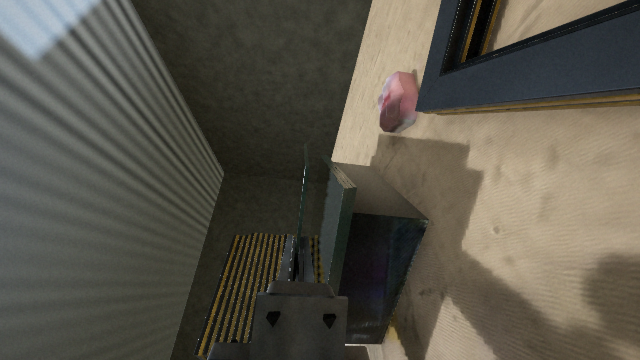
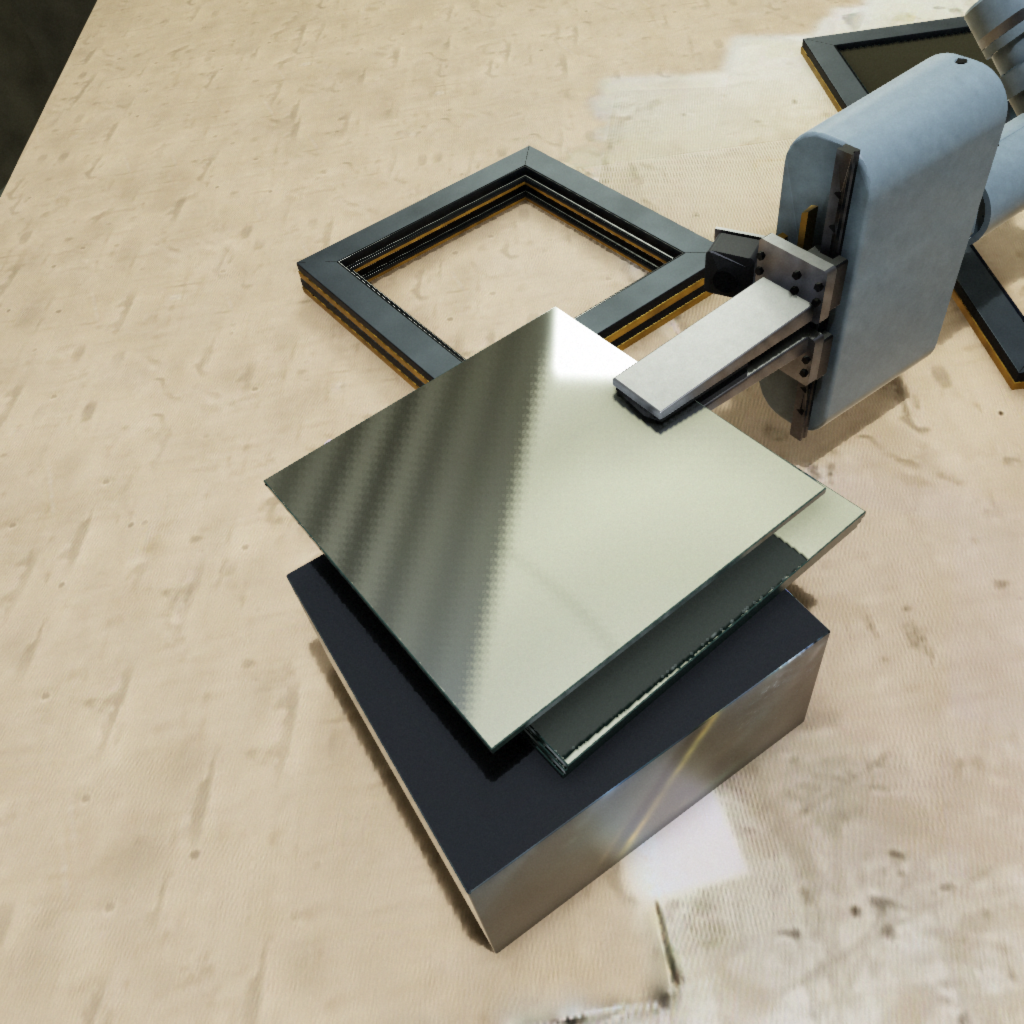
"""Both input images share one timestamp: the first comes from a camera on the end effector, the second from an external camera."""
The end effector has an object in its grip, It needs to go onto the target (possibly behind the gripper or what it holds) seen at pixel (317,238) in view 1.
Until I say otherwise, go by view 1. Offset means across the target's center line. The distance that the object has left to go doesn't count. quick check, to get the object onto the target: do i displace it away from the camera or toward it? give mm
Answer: toward the camera, 11.7 mm
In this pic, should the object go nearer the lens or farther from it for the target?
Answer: Nearer
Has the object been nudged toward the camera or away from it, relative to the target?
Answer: Away from it
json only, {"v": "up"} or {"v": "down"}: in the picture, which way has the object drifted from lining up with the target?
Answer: {"v": "up"}
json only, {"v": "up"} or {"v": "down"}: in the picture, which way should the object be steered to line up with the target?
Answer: {"v": "down"}
